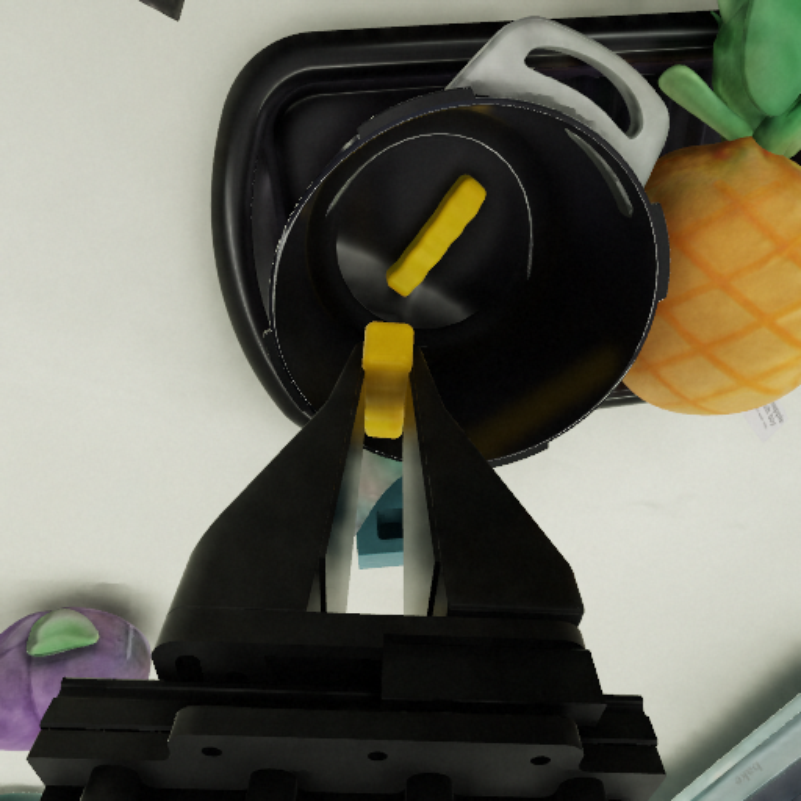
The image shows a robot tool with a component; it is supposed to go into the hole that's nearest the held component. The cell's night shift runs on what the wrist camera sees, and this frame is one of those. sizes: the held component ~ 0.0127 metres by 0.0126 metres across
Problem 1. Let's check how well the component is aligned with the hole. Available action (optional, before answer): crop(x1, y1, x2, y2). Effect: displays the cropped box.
crop(240, 330, 560, 650)
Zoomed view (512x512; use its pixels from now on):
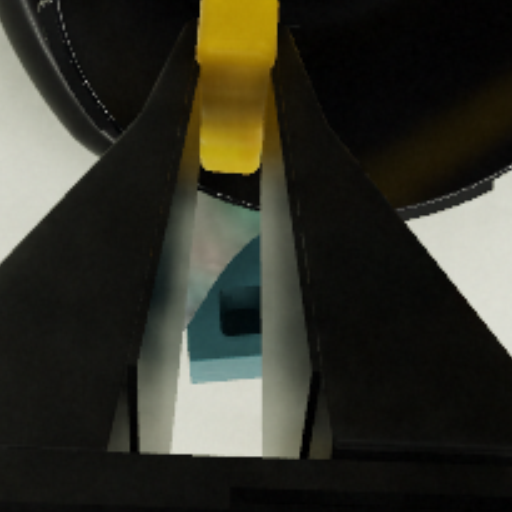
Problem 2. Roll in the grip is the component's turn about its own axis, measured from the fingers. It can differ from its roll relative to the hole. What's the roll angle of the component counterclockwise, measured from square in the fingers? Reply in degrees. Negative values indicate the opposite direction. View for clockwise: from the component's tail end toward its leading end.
-1.3
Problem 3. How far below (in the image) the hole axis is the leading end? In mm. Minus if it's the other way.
-11.6
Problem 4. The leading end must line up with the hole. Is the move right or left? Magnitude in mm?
right, 6.3 mm
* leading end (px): (230, 148)
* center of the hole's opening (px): (243, 310)
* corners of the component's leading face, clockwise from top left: (206, 120), (257, 124), (254, 176), (201, 173)
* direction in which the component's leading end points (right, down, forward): [-0.05, 0.40, 0.92]
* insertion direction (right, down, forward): [-0.05, 0.44, 0.90]
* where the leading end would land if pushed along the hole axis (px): (222, 270)
